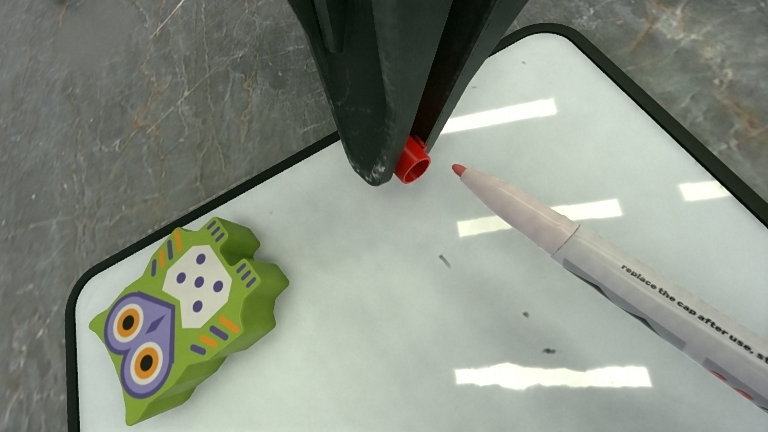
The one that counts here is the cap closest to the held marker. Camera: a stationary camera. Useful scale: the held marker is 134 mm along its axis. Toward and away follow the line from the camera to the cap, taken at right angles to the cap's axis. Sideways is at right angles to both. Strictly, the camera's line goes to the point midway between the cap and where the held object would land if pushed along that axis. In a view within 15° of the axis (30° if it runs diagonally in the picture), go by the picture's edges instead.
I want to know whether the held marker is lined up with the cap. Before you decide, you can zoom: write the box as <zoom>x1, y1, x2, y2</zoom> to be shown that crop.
<zoom>340, 30, 560, 250</zoom>
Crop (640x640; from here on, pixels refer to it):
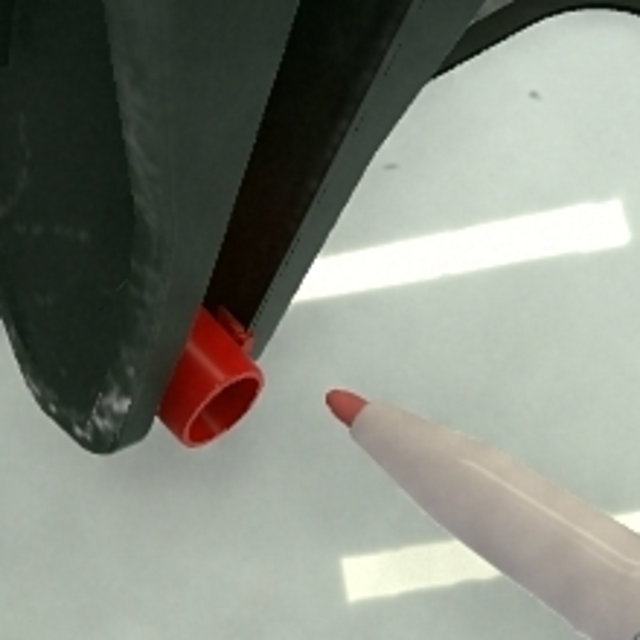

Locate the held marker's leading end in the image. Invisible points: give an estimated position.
[328, 394]

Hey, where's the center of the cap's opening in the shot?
[223, 410]

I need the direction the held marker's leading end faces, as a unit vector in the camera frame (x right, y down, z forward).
[-0.68, -0.61, 0.41]

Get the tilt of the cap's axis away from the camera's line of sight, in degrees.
68.2°

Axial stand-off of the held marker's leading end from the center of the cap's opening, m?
0.0054 m

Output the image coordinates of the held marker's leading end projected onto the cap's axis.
[258, 449]

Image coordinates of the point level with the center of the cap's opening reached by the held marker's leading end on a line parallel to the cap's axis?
[291, 356]

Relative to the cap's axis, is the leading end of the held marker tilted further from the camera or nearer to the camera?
further

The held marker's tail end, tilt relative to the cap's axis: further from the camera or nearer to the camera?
nearer

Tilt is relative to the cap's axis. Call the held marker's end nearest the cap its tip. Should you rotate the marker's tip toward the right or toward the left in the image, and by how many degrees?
Toward the right, 10.5°

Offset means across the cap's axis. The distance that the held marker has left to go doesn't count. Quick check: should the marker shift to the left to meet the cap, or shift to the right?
It should shift to the left.

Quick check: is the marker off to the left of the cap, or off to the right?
It's off to the right.

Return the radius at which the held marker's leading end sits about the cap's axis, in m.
0.0085 m
